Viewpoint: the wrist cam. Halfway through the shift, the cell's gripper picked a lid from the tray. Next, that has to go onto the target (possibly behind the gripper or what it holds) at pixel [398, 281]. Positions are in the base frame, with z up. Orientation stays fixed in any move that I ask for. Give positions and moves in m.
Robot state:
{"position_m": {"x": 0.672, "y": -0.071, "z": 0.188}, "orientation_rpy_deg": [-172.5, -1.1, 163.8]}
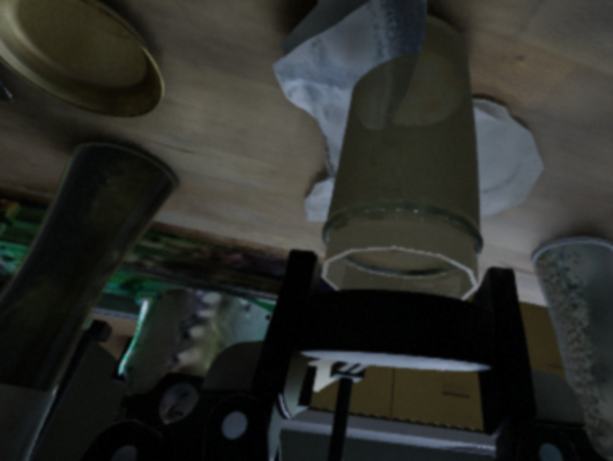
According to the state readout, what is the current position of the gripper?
{"x": 0.672, "y": -0.071, "z": 0.188}
